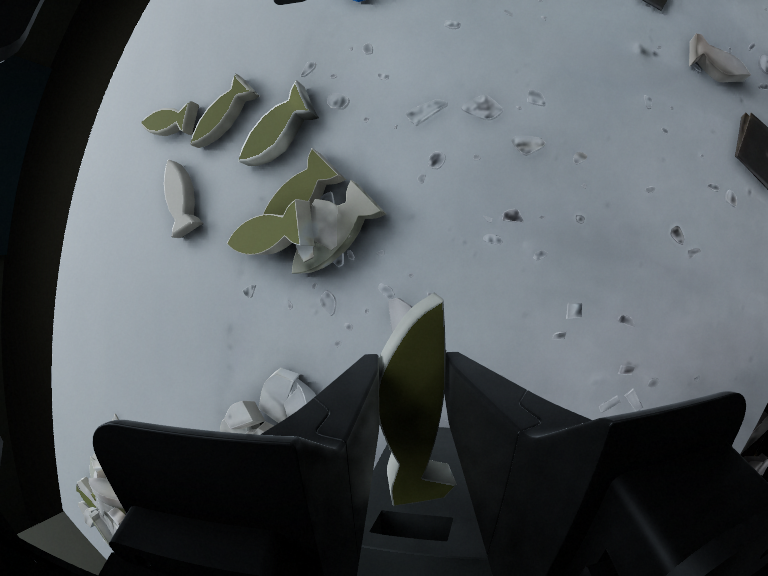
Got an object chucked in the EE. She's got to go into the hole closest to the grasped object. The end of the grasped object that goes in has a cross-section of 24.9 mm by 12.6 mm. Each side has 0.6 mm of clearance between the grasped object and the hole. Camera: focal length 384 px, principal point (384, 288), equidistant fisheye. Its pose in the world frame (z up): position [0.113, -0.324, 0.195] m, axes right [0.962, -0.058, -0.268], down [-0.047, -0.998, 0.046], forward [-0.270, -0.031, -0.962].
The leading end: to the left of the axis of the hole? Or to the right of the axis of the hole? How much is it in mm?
Right, 0.6 mm
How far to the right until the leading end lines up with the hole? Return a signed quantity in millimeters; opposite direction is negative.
-0.6
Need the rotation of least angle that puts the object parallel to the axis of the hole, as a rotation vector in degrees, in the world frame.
[-2, 0, 0]
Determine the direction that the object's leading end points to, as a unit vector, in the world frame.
[-0.06, -1.00, -0.04]
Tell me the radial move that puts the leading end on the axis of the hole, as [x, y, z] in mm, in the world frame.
[-0.6, 0.0, -0.2]
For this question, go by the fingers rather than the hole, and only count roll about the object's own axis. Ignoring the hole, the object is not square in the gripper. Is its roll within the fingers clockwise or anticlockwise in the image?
Anticlockwise
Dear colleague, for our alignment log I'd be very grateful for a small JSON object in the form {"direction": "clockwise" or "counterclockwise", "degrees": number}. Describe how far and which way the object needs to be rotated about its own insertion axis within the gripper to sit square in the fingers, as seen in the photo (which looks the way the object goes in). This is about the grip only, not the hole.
{"direction": "clockwise", "degrees": 8.5}
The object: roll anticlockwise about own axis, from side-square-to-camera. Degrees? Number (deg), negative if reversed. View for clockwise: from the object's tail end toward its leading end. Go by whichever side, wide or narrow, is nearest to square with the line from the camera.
13.9
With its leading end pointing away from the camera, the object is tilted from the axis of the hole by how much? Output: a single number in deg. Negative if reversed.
2.2
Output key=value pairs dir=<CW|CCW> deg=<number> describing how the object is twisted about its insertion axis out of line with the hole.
dir=CCW deg=21.9
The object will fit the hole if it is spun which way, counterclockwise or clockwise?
clockwise
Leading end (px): (415, 492)
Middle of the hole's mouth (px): (412, 525)
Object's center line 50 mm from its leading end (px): (418, 341)
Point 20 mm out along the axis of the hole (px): (414, 476)
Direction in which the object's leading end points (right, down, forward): [0.01, 1.00, 0.08]
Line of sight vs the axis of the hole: 51.8°
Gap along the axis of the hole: 14.1 mm
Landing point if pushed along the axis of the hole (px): (414, 526)
